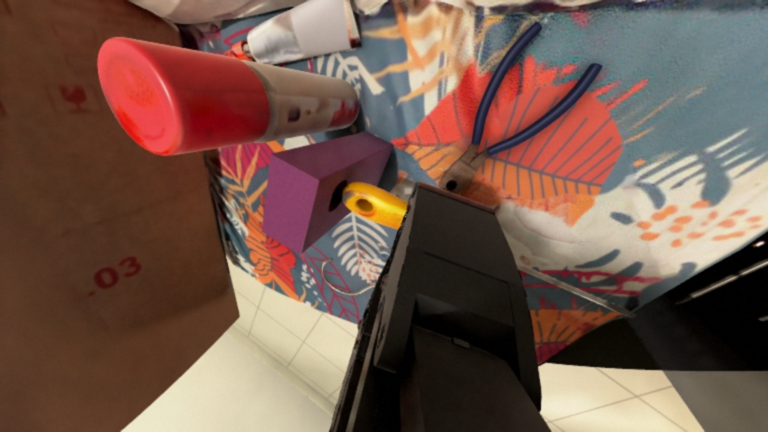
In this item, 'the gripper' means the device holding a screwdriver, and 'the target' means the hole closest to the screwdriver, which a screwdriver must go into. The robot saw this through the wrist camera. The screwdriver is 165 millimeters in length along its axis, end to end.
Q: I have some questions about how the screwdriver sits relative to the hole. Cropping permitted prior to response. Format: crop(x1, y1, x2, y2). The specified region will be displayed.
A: crop(310, 130, 420, 240)
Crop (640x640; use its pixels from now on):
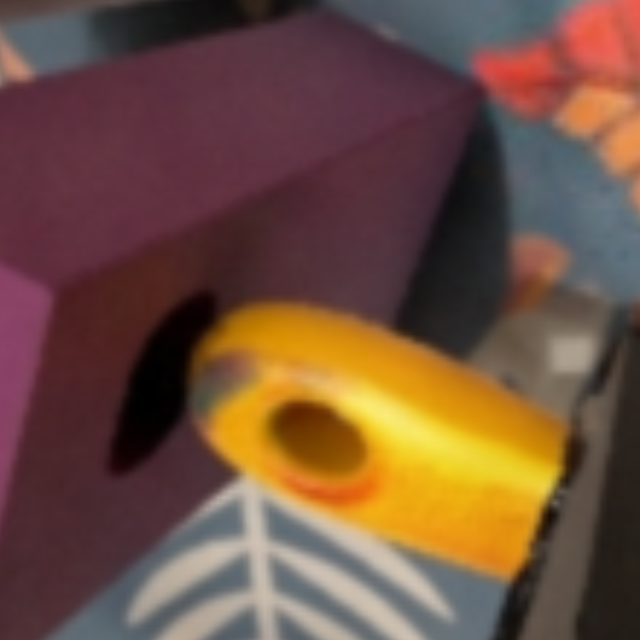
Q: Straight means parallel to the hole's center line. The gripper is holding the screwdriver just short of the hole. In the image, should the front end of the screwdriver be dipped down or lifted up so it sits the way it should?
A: up
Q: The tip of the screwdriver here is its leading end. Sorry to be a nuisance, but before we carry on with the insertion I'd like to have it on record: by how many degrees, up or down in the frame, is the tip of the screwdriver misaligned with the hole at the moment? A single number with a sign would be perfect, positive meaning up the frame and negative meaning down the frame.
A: -5°
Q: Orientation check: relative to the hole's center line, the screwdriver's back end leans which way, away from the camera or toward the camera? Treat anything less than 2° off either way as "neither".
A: neither
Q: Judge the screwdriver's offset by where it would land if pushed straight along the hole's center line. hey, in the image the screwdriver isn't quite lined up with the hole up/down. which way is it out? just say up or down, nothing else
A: up
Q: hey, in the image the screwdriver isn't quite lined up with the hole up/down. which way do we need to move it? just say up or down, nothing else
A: down
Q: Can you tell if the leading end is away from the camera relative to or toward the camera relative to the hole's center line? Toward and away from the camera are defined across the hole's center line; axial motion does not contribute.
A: away
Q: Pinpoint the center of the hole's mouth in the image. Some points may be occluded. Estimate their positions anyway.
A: (163, 384)
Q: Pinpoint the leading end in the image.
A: (194, 352)
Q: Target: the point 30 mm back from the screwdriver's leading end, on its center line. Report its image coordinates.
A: (465, 471)
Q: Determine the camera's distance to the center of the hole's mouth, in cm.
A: 13.7 cm
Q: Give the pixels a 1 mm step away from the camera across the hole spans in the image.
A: 3.4
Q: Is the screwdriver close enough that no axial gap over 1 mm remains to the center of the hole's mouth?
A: yes
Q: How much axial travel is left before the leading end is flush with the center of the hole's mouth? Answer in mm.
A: 0.3 mm
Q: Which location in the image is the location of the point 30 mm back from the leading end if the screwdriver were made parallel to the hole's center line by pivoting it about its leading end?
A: (454, 493)
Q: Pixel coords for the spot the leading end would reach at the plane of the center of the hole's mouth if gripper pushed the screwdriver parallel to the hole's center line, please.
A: (192, 351)
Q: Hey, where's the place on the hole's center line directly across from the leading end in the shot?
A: (166, 385)
